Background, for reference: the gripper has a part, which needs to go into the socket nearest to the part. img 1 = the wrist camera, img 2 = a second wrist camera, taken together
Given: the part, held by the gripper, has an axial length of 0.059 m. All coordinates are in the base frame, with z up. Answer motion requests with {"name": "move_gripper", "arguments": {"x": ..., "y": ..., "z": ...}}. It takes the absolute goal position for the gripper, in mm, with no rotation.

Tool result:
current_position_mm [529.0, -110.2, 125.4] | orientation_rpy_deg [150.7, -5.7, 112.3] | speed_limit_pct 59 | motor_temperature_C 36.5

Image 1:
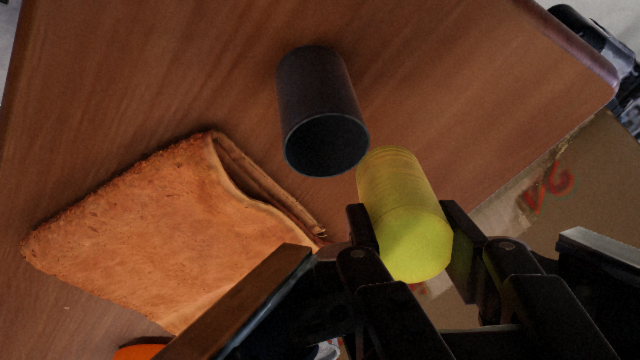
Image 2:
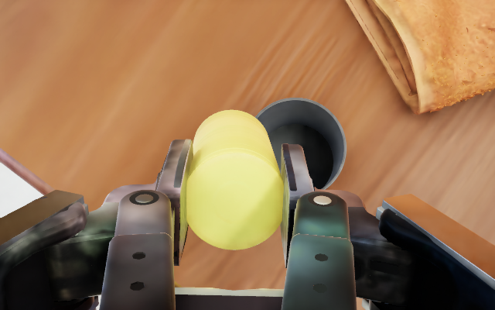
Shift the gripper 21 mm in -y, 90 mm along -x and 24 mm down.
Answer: {"name": "move_gripper", "arguments": {"x": 439.0, "y": -131.2, "z": 101.4}}
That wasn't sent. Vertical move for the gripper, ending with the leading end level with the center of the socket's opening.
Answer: {"name": "move_gripper", "arguments": {"x": 529.0, "y": -110.2, "z": 99.7}}
